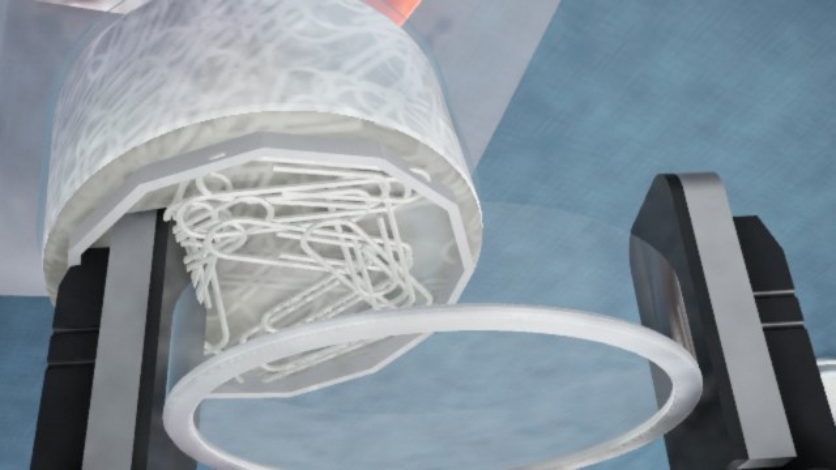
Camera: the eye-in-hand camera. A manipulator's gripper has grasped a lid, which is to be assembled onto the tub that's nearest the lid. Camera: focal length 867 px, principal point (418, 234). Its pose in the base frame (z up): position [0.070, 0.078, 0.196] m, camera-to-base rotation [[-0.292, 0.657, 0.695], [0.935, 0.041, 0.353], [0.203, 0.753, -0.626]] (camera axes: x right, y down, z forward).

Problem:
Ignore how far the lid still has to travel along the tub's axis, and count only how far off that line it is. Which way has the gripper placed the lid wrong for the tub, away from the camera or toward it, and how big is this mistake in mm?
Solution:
Toward the camera, 4 mm.
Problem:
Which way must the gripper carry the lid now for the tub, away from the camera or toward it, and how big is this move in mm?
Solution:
Away from the camera, 4 mm.
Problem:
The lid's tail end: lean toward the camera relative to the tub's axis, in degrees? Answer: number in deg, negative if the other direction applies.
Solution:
-9
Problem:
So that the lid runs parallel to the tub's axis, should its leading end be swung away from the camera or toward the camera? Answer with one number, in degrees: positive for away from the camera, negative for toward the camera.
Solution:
9
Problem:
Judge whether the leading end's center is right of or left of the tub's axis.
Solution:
right
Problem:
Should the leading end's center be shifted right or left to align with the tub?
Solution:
left
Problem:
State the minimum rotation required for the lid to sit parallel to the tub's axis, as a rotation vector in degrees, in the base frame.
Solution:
[-5, -12, 0]
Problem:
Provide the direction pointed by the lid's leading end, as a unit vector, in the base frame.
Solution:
[-0.20, 0.08, -0.98]
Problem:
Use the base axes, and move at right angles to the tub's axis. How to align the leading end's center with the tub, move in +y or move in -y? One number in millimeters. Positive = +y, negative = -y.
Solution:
-16
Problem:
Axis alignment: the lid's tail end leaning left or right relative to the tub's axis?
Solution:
left
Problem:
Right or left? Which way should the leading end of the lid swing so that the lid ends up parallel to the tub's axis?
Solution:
left
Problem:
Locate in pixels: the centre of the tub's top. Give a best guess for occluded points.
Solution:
(278, 294)
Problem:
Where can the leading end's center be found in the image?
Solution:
(427, 333)
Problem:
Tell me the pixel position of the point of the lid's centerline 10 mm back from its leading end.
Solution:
(433, 411)
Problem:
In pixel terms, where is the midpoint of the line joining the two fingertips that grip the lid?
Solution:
(420, 230)
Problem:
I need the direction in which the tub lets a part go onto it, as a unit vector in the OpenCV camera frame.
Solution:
[-0.20, -0.75, 0.63]
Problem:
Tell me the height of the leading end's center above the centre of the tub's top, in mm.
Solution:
13 mm
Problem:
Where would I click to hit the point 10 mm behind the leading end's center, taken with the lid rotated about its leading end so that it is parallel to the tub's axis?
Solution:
(445, 404)
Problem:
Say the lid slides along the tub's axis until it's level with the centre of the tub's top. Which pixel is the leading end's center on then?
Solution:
(406, 252)
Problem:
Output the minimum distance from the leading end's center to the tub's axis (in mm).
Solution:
18 mm
